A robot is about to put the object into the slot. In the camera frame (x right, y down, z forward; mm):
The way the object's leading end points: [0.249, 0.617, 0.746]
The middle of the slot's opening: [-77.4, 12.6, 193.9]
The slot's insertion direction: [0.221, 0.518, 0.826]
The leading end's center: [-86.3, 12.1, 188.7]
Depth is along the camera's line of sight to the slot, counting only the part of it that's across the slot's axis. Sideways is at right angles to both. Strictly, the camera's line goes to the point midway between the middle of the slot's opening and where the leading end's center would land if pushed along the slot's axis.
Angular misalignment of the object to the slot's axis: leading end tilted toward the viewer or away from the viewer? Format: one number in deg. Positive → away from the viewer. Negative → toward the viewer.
-6
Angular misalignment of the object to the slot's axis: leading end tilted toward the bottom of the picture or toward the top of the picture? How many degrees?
Down, 5°
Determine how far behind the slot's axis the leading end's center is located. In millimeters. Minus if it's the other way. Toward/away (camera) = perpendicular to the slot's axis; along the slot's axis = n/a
4.6
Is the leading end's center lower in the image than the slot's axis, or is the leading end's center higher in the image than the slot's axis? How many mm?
Lower, 6.6 mm
